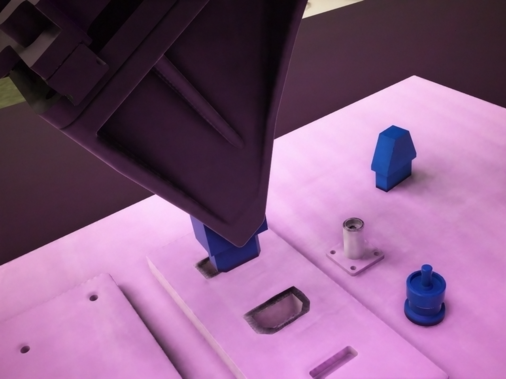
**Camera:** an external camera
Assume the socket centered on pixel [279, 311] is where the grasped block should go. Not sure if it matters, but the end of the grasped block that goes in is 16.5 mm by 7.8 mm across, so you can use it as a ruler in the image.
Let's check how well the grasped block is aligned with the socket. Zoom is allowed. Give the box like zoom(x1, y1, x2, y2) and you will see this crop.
zoom(160, 179, 360, 379)
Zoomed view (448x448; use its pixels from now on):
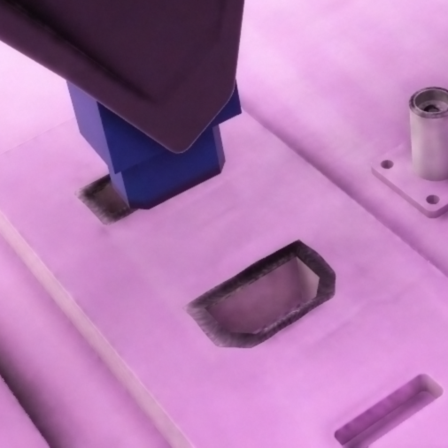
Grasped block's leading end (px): [172, 177]
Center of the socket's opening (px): [268, 297]
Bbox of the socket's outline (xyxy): [206, 256, 319, 333]
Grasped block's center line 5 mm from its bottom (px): [167, 152]
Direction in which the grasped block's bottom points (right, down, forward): [0.15, 0.82, 0.56]
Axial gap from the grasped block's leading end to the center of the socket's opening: 23.4 mm
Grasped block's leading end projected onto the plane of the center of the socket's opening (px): [194, 284]
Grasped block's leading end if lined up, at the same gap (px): [251, 188]
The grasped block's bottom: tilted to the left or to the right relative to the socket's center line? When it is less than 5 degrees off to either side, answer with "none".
none
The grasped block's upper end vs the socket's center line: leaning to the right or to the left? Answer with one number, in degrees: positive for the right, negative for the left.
-1
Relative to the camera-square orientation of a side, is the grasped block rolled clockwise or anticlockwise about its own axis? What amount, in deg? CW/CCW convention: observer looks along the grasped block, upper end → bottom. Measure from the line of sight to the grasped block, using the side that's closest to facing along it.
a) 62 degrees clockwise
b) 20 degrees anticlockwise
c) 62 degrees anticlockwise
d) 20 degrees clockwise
b
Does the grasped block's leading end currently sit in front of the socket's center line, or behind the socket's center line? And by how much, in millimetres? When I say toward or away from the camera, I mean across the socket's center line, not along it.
5.4 mm behind
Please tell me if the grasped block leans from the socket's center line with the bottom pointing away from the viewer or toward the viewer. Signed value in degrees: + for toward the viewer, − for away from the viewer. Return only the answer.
1
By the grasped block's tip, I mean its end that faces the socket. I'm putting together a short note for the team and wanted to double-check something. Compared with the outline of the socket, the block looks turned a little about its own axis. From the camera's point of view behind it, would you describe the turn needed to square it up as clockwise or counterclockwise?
Counterclockwise
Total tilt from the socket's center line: 1 degree
